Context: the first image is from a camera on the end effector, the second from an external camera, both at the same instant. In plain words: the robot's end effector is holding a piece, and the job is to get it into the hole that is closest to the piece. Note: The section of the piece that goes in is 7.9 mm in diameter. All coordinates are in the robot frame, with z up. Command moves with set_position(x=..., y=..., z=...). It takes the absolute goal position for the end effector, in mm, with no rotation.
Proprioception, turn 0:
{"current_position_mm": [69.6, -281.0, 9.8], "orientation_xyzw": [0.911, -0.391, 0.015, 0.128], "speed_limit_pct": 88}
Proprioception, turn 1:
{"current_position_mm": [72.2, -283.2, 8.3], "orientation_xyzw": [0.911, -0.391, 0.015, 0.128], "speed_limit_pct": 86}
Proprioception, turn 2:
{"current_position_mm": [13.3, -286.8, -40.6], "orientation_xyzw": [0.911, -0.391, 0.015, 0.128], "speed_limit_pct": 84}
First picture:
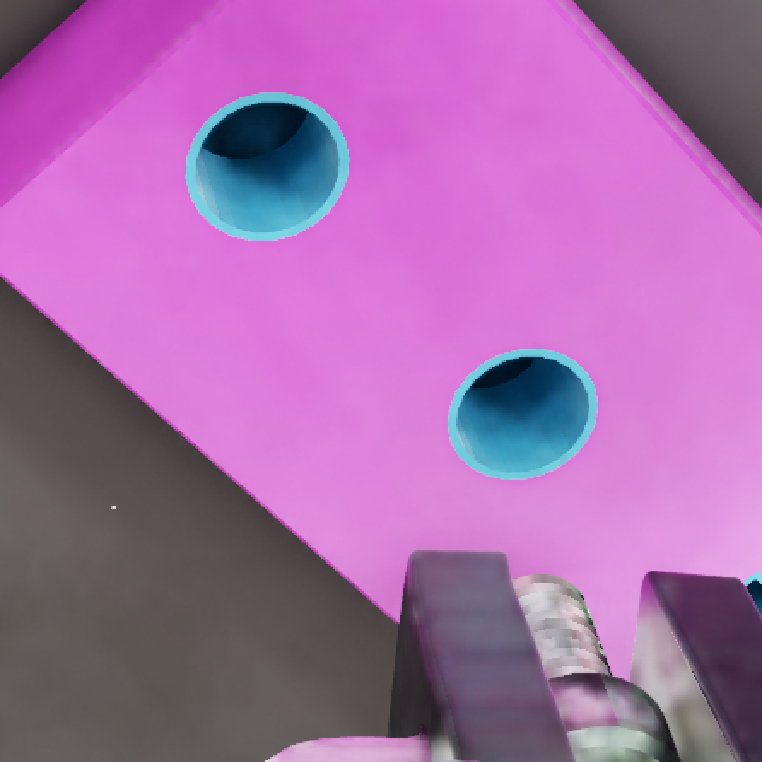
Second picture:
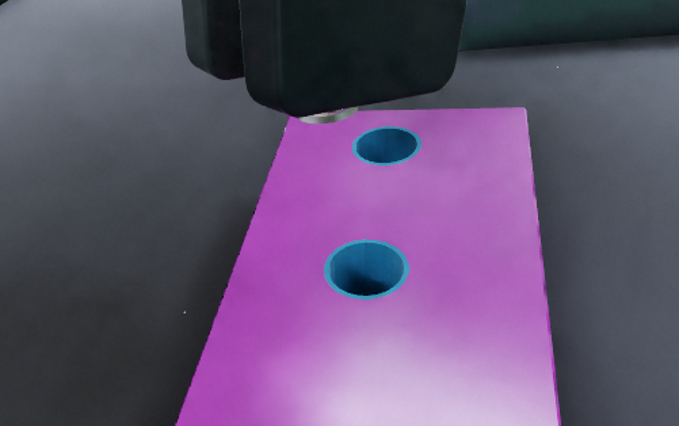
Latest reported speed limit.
84%
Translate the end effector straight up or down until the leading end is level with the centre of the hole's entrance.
set_position(x=13.3, y=-286.8, z=-66.1)
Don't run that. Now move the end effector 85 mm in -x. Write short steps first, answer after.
Now at [13.3, -286.8, -40.6]
Move by [-85.0, 0.0, 0.0]
x: 13.3 - 85.0 = -71.7
y: -286.8 + 0.0 = -286.8
z: -40.6 + 0.0 = -40.6
Answer: set_position(x=-71.7, y=-286.8, z=-40.6)
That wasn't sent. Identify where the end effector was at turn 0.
[69.6, -281.0, 9.8]
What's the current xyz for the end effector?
[13.3, -286.8, -40.6]
